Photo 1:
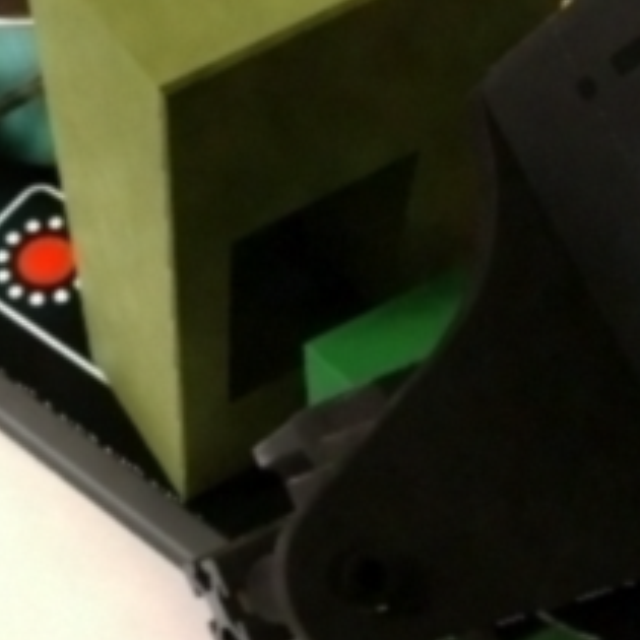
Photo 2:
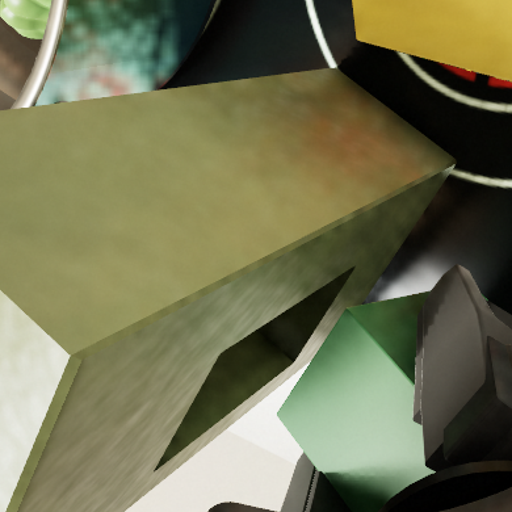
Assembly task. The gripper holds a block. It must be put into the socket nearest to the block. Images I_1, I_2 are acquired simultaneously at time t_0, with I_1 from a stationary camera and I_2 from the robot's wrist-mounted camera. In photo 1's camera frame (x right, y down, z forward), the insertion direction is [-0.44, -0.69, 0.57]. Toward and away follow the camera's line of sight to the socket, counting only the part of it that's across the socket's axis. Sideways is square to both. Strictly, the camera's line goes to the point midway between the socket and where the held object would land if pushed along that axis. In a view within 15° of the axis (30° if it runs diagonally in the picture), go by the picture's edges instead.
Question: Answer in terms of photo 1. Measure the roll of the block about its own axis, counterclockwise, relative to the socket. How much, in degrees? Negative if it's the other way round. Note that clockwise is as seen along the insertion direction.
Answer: -2.9
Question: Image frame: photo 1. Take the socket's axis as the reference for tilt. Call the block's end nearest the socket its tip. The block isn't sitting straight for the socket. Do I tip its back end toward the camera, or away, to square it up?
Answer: Away
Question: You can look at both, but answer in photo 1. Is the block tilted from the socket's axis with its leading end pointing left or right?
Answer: Left
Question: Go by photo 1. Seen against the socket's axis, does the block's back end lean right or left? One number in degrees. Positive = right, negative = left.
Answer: 7.4
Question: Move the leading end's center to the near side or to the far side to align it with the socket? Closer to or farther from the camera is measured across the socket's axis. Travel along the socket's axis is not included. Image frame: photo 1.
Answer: Near side
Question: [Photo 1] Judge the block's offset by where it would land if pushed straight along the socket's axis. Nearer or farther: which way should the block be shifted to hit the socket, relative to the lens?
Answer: Nearer
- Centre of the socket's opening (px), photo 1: [315, 288]
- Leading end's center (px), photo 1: [383, 402]
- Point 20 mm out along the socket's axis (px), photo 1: [406, 397]
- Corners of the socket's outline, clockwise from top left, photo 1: [230, 243], [420, 148], [382, 323], [228, 404]
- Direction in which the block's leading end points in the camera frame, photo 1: [-0.41, -0.50, 0.76]
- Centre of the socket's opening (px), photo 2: [264, 359]
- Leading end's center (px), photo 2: [379, 342]
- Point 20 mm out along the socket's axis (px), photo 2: [353, 437]
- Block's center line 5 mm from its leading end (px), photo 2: [396, 362]
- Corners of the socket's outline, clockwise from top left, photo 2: [219, 353], [357, 263], [293, 362], [152, 473]
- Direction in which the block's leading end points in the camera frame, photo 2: [-0.63, -0.65, 0.42]
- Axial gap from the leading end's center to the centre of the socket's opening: 12.1 mm
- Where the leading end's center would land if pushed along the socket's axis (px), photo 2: [330, 301]
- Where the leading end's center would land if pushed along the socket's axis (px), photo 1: [334, 341]
